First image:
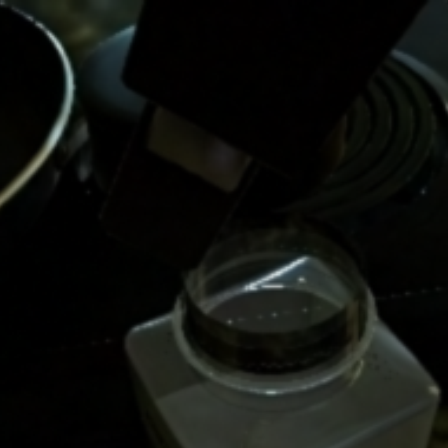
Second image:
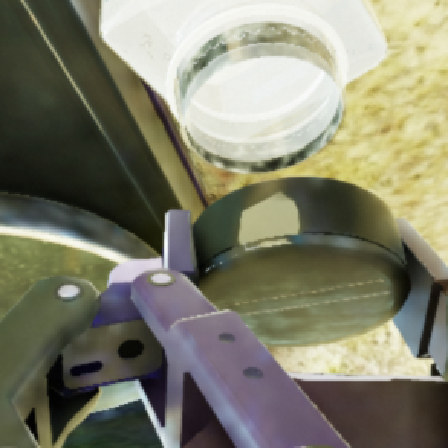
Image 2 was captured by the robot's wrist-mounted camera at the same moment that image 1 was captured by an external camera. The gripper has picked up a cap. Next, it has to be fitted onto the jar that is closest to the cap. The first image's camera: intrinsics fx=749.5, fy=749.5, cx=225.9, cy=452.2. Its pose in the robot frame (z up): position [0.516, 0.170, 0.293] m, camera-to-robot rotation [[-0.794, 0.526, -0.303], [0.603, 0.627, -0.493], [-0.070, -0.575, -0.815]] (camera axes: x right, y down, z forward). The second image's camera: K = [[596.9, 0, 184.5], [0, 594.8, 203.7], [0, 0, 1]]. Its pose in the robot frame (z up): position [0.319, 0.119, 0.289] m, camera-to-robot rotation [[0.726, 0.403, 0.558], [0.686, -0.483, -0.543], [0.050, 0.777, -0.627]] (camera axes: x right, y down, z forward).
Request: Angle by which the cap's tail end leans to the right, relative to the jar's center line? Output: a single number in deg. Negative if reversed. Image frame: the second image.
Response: -4
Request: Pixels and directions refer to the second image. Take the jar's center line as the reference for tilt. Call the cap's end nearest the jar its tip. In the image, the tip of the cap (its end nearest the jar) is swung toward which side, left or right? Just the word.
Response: right
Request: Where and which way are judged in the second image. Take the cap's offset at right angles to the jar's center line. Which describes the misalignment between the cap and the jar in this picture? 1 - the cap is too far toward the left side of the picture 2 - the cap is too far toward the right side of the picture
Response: 2
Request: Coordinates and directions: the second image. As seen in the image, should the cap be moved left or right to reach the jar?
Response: Left
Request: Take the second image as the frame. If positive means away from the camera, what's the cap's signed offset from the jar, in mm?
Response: +11 mm
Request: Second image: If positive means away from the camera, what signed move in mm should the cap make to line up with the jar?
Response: -11 mm
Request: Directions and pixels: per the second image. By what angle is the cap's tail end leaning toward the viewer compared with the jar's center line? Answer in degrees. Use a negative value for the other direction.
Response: -1
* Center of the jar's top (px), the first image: (272, 268)
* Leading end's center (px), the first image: (217, 151)
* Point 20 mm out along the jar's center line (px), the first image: (270, 202)
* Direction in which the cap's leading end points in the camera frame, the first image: [0.09, 0.63, 0.77]
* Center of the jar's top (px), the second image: (263, 120)
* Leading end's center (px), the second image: (290, 240)
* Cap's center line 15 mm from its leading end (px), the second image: (295, 289)
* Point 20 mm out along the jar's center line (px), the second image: (273, 171)
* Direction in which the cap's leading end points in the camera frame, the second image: [0.02, -0.80, 0.61]
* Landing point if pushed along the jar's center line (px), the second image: (272, 146)
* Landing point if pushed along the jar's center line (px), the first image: (228, 276)
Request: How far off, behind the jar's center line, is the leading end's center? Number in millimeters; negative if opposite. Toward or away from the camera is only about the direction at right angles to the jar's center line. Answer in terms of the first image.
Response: -2
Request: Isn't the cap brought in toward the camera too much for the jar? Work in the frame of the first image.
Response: Yes
